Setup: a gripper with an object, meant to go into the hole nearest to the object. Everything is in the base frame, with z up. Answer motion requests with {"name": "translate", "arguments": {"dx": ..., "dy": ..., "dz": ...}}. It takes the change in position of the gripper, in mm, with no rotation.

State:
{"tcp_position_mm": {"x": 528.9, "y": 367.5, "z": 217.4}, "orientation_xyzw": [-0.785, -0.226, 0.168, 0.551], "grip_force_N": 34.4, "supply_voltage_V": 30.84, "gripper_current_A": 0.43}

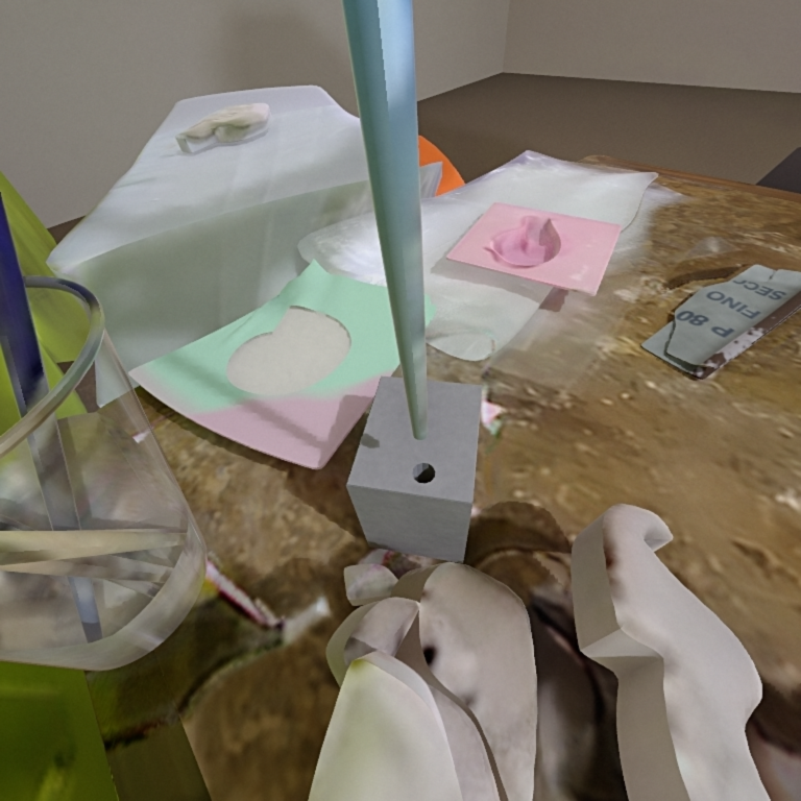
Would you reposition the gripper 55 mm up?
{"name": "translate", "arguments": {"dx": 0.0, "dy": 0.0, "dz": 55.0}}

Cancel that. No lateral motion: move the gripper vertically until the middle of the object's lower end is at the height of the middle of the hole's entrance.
{"name": "translate", "arguments": {"dx": 0.0, "dy": 0.0, "dz": -16.9}}
